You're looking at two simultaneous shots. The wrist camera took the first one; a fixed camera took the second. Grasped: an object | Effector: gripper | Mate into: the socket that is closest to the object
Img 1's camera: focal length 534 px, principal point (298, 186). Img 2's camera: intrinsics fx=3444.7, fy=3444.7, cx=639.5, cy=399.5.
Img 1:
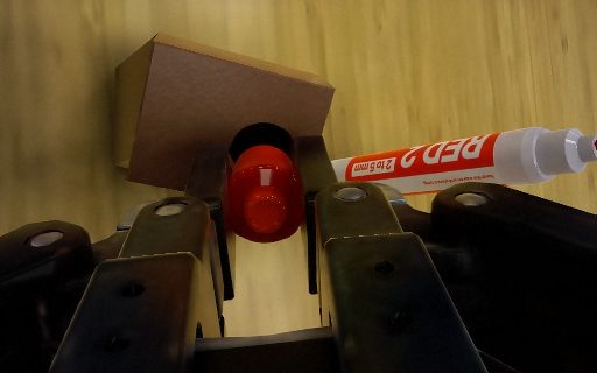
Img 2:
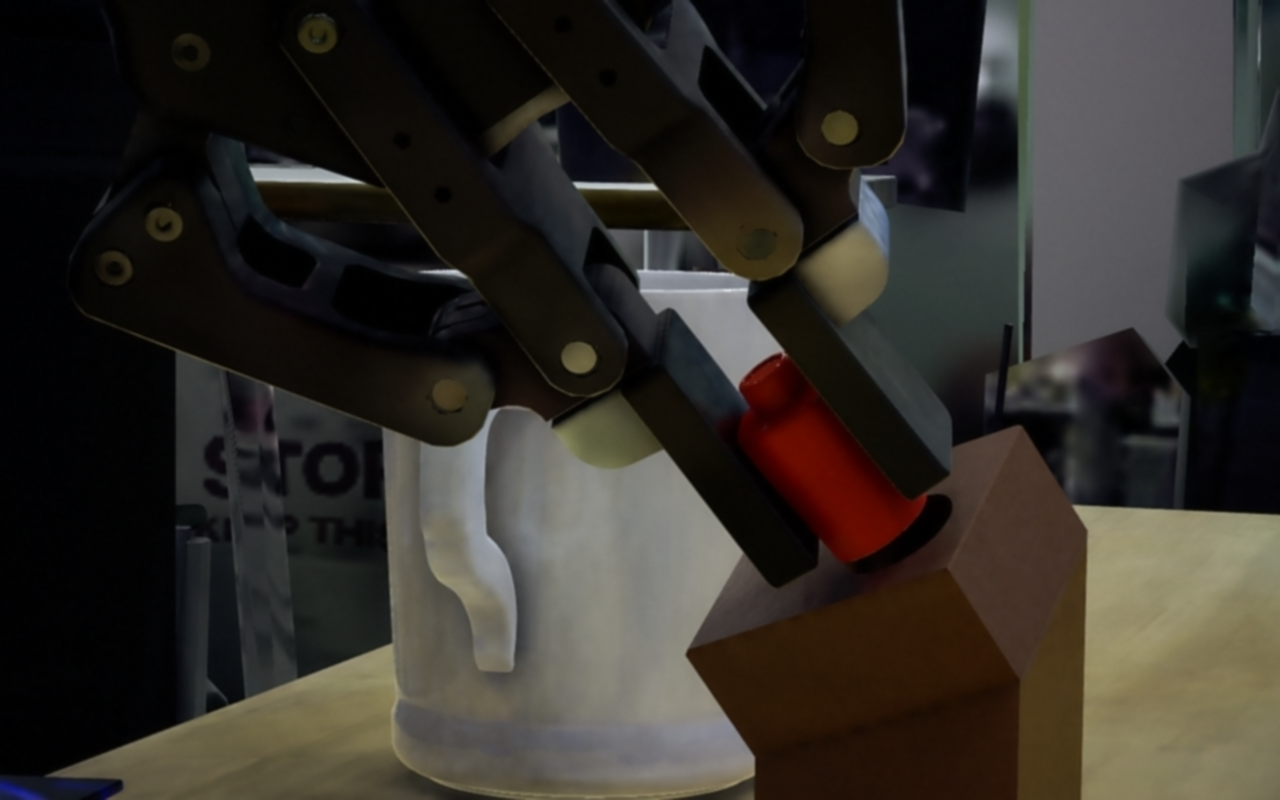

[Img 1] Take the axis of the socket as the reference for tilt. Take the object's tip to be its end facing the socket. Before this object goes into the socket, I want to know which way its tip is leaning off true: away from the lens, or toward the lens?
Away from the lens

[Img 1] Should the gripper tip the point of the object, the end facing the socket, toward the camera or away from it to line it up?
Toward the camera

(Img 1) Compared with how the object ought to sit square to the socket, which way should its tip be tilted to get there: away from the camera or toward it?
Toward it

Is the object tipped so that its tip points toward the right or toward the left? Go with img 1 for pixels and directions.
Its tip points toward the right.

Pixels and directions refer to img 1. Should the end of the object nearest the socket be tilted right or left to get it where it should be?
left

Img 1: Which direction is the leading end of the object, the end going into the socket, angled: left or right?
right

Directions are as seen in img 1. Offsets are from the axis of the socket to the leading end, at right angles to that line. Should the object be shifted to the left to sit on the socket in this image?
No

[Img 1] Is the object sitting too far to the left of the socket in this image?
Yes

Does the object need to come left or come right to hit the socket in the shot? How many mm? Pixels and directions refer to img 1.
Right, 1.2 mm

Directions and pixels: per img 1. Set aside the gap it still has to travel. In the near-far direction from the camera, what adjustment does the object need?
Move it nearer the camera.

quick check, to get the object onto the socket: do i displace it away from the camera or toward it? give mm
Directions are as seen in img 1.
toward the camera, 3.5 mm

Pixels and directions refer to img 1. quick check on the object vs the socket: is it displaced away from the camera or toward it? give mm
away from the camera, 3.5 mm
